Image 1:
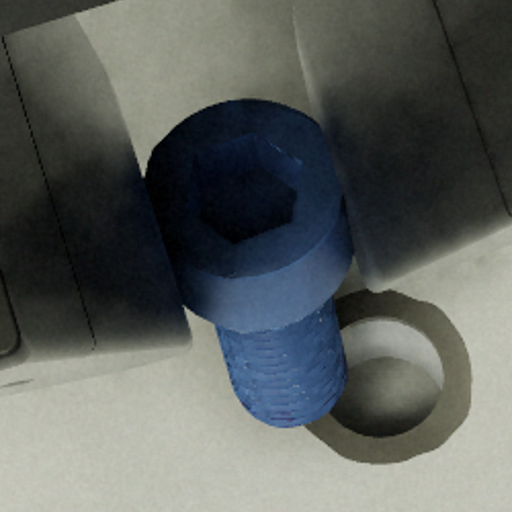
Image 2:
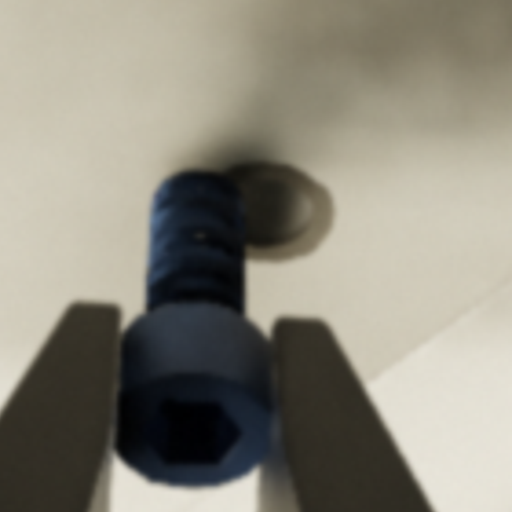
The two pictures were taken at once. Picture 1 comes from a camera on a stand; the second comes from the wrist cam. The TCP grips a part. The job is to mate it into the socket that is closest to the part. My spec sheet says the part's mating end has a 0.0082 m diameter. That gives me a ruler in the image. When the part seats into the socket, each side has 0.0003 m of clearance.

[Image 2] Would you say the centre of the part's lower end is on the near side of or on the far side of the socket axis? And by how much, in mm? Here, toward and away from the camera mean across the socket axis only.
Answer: Near side, 2.3 mm
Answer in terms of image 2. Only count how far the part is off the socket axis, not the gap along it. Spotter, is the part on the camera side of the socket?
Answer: Yes
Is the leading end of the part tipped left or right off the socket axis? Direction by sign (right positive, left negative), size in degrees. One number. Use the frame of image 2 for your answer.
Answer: -1
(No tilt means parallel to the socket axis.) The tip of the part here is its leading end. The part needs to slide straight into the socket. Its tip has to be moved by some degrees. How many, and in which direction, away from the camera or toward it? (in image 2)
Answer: 8 degrees, toward the camera.
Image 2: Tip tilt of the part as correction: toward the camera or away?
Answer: As correction, the tip should be tilted 8° toward the camera.
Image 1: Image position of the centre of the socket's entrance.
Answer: [380, 376]
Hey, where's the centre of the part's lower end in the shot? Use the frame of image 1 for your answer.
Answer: [289, 373]
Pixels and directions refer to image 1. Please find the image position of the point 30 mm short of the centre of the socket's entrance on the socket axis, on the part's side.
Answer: [362, 238]
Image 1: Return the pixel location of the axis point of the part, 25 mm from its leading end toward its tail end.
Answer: [248, 210]
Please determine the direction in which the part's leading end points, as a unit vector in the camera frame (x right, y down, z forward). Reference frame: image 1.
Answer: [0.07, 0.39, 0.92]
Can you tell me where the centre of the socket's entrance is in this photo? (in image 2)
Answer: [263, 214]
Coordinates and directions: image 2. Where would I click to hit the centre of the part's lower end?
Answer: [197, 202]
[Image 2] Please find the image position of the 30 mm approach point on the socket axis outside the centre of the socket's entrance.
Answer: [262, 494]
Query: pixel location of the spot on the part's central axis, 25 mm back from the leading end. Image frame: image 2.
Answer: [192, 403]
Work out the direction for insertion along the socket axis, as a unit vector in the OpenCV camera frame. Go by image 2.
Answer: [0.03, -0.76, 0.65]
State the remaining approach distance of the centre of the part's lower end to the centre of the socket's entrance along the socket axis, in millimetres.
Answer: 1.0 mm
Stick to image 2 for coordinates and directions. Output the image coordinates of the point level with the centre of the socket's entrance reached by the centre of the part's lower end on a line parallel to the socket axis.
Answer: [198, 194]
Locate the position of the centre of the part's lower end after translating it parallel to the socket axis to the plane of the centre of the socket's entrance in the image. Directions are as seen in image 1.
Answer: [290, 377]
